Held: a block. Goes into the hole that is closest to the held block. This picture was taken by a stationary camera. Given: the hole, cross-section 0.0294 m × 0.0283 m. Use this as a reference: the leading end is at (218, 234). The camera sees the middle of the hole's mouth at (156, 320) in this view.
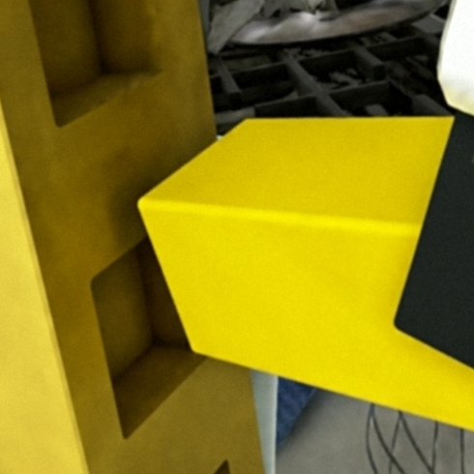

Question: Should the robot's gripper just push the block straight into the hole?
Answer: Not yet. Swing the block's tail end 2.2° up in the image and 12.5° away from the camera, pivoting on its leading end. Twist it 8.1° clockwise, as seen from its tail end. Shift the block 15.2 mm down in the image. Then push it straight in.

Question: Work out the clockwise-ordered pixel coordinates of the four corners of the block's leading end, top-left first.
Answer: (132, 200), (245, 116), (290, 263), (190, 354)

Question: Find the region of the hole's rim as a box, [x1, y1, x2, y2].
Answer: [88, 205, 210, 442]

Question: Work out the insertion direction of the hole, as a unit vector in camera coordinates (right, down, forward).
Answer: [-0.76, -0.10, 0.65]

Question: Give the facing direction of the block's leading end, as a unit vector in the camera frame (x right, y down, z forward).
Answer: [-0.59, -0.11, 0.80]

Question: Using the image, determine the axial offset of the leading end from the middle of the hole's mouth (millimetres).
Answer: 9.5 mm

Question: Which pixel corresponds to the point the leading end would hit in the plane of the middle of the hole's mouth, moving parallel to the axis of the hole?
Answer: (167, 229)

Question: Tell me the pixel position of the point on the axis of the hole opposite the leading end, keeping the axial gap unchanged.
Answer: (206, 329)

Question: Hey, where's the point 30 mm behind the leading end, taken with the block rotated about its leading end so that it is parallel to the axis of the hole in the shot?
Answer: (414, 253)
